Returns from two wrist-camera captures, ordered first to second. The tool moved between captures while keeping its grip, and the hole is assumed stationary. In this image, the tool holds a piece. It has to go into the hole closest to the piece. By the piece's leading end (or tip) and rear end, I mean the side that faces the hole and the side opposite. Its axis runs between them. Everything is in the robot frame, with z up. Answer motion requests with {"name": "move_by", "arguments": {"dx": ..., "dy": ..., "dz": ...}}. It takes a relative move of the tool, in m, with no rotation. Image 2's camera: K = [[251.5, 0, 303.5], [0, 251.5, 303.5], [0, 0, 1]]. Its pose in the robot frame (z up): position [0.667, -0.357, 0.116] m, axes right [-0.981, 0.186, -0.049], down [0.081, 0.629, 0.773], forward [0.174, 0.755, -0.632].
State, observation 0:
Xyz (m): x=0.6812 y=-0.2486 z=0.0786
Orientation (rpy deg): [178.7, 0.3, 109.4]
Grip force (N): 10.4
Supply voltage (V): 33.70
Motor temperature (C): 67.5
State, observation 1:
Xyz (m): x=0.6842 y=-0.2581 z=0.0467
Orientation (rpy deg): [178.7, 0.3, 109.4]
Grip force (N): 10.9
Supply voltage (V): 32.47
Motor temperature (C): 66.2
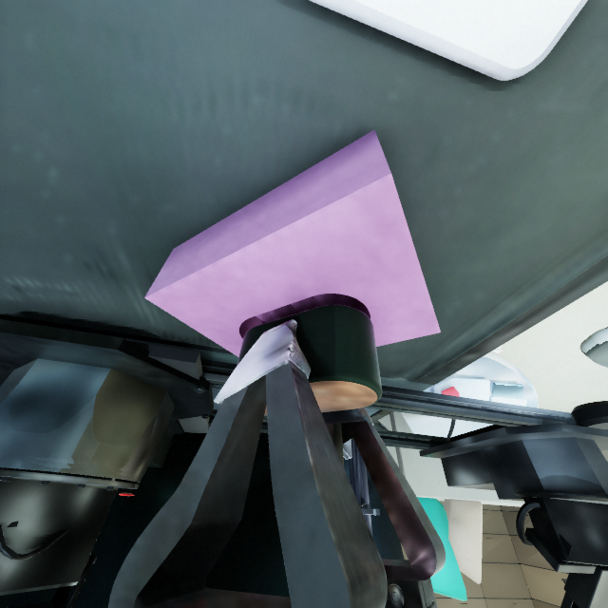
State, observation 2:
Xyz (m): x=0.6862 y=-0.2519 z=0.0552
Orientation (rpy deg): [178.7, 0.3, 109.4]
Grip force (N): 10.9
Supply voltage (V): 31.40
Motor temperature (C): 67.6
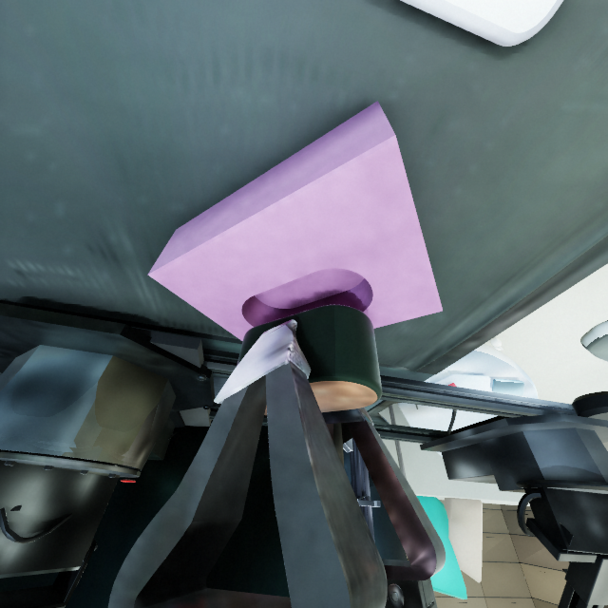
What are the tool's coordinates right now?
x=0.6862 y=-0.2519 z=0.0552
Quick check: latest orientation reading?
[178.7, 0.3, 109.4]
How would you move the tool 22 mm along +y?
{"name": "move_by", "arguments": {"dx": 0.0000, "dy": 0.0220, "dz": 0.0000}}
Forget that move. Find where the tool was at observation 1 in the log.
x=0.6842 y=-0.2581 z=0.0467
